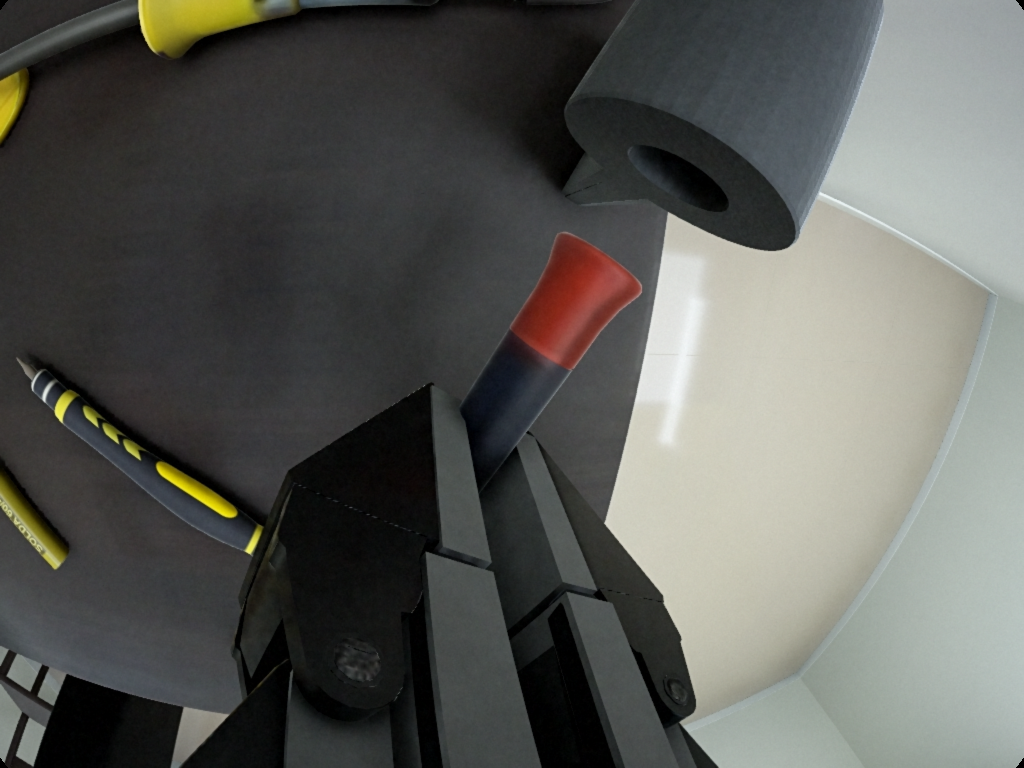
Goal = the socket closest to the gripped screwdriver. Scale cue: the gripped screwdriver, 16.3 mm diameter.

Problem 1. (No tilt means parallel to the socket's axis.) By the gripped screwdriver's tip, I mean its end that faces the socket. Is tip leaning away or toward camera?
away
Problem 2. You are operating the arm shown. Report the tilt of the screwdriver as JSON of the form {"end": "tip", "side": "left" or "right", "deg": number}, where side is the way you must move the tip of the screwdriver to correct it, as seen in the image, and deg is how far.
{"end": "tip", "side": "left", "deg": 4}
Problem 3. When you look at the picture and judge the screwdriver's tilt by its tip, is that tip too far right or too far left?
The tip is too far right.
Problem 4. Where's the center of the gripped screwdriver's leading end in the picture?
x=602, y=259
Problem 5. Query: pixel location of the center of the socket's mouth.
x=677, y=179
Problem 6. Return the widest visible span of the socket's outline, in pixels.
115
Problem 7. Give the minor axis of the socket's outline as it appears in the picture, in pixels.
37
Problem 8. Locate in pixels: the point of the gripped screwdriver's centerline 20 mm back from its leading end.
x=532, y=360
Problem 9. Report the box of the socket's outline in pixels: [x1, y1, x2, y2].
[627, 145, 728, 212]
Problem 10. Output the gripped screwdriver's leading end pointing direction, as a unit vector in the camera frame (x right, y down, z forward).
[0.55, -0.80, -0.22]
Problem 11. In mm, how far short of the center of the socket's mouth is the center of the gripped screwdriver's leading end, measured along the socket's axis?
18 mm
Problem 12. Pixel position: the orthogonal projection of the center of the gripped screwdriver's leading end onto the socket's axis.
x=624, y=272
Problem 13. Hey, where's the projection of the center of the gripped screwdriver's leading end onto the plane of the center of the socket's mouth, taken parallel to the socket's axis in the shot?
x=655, y=167
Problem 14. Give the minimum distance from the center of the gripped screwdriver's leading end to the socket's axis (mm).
4
